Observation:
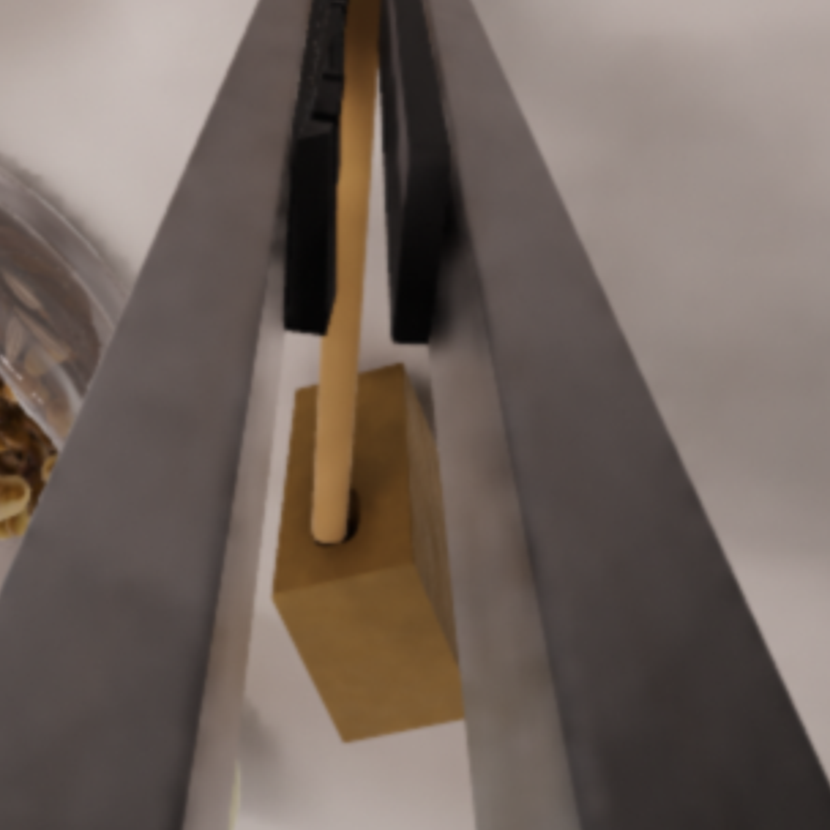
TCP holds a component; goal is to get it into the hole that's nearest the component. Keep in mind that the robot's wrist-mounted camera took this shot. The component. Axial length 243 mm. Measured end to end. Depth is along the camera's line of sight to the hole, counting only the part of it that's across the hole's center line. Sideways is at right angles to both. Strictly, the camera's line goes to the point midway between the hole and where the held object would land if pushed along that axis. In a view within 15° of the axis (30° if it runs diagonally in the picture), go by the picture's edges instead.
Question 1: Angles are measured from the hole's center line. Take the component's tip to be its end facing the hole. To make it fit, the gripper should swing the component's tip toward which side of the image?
Right
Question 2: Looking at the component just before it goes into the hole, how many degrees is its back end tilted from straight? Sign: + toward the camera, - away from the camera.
+16°
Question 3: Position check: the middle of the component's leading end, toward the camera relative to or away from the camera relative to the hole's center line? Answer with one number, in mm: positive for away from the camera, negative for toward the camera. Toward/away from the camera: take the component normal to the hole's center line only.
-2.1
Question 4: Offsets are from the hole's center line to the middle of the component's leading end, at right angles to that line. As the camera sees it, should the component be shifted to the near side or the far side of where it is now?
the far side
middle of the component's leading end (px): (329, 525)
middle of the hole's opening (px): (336, 516)
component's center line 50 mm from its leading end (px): (339, 346)
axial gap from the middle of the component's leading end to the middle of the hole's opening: 2.0 mm
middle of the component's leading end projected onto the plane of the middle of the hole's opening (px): (332, 532)
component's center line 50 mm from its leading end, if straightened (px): (240, 330)
